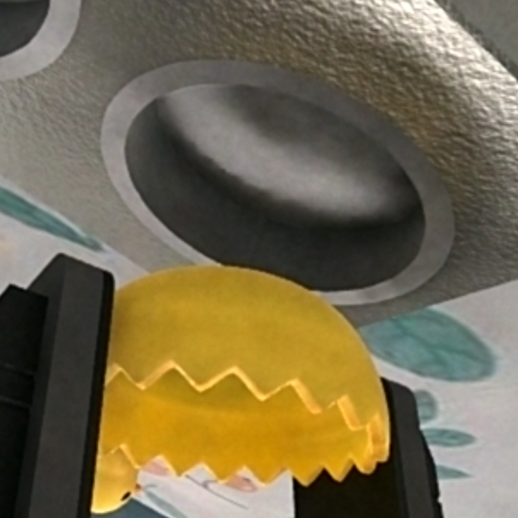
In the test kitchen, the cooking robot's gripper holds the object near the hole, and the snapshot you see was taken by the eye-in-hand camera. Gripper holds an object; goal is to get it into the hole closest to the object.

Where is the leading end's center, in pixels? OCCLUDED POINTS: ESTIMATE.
x=229, y=303
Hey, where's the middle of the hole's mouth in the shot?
x=268, y=202
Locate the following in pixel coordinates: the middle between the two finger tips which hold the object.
x=216, y=378
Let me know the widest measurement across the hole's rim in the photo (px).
315 px
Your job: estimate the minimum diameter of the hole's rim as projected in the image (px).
185 px
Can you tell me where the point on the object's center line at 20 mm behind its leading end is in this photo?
x=214, y=433
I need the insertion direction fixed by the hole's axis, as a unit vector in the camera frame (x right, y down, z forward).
[0.35, -0.82, 0.45]
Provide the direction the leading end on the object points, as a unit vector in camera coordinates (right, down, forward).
[0.12, -0.90, 0.43]
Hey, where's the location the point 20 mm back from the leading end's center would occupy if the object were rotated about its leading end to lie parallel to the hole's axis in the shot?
x=180, y=423
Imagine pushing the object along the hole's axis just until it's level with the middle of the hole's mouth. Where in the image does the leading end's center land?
x=262, y=221
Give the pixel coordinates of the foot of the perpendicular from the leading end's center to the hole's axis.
x=233, y=286
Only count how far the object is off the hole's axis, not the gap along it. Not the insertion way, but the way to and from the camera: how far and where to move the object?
5.4 mm closer to the camera
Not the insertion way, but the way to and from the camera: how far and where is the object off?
5.4 mm too far from the camera
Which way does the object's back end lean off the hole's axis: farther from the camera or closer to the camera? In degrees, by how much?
Farther, 1°
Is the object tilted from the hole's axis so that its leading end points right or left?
Left
